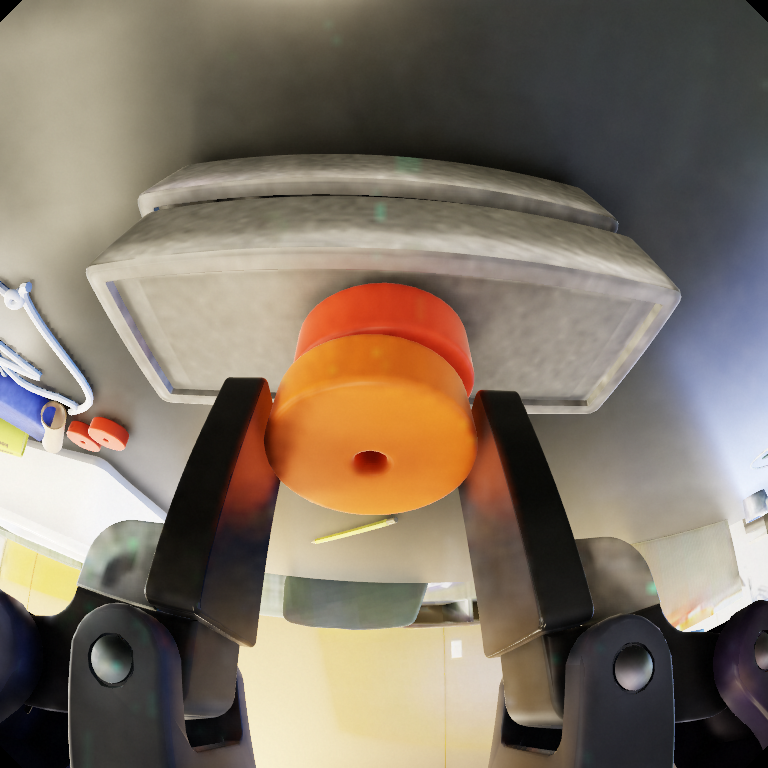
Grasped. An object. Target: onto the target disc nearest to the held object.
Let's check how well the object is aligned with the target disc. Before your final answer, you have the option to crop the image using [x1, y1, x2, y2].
[200, 220, 530, 550]
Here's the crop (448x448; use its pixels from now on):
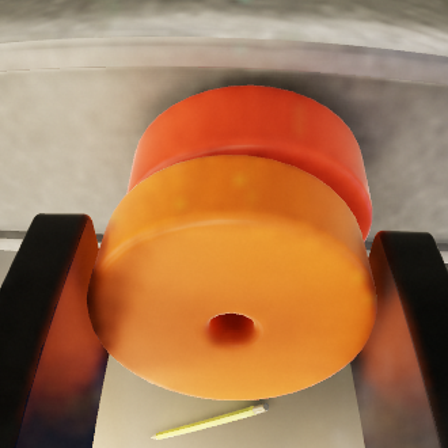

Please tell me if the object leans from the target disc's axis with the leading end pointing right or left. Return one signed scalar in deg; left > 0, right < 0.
+0.3

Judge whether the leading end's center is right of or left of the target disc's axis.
Left

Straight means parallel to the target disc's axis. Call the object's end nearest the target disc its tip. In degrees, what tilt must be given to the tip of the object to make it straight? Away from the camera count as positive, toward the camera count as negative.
-13.3°
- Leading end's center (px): (233, 261)
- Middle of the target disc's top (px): (248, 236)
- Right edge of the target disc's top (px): (371, 238)
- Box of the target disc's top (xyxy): [123, 147, 373, 295]
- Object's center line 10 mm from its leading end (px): (231, 321)
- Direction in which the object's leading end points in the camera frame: [-0.01, -0.64, 0.77]
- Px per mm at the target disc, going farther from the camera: 4.3
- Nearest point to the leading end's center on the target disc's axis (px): (247, 261)
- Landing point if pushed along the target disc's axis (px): (234, 237)
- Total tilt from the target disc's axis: 13.3°
